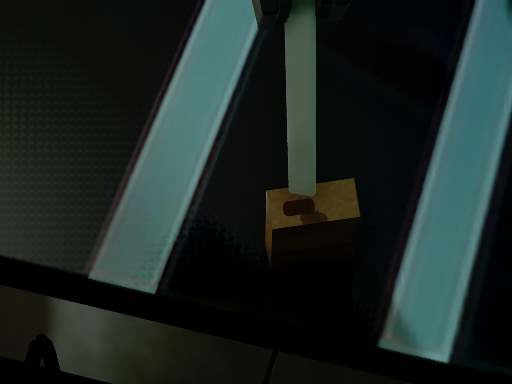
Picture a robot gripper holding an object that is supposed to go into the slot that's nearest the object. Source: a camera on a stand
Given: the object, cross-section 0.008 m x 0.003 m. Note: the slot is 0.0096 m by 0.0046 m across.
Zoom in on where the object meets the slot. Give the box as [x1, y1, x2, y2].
[240, 130, 360, 250]
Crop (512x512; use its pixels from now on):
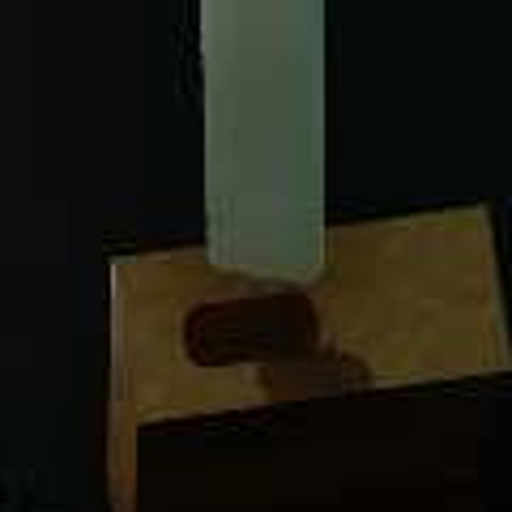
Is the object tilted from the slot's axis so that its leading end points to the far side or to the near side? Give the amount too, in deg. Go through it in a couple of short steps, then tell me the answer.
Leading end at (265, 258)
30 mm back along its center line: (262, 24)
If it were straight, that would be at (277, 135)
The difference has a component of 114.3 px to the far side
At about 14.68 px/mm, that's 114.3 / 14.68 = 7.8 mm
Its rear end leans asin(7.8 / 30) = 15° that way, so its leading end points to the near side
Answer: Near side, 15°
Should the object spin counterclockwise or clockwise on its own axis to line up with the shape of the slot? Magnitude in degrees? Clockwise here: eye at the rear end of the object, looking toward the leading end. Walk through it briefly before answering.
Across its leading end, its midline runs from (208, 248) to (322, 267)
Matched to the slot, that would run from (208, 266) to (322, 250)
So it's rolled about 20° clockwise
Answer: Counterclockwise, 20°
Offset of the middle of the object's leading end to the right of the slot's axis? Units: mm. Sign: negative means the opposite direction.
0.5
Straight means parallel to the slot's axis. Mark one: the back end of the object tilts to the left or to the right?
left
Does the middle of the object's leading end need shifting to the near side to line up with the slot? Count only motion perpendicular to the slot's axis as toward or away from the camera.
Yes
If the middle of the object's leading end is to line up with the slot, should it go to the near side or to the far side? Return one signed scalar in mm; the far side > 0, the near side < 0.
-4.3
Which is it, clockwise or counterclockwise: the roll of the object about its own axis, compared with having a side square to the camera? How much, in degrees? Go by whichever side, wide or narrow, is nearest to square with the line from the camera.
Clockwise, 12°
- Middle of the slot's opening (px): (251, 329)
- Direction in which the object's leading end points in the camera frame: [0.03, 0.51, 0.86]
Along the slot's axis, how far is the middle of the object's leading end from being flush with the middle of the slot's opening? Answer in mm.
Can't tell exactly when looking along the axis: roughly 0 to 17 mm. A side view would help.
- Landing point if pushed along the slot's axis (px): (264, 270)
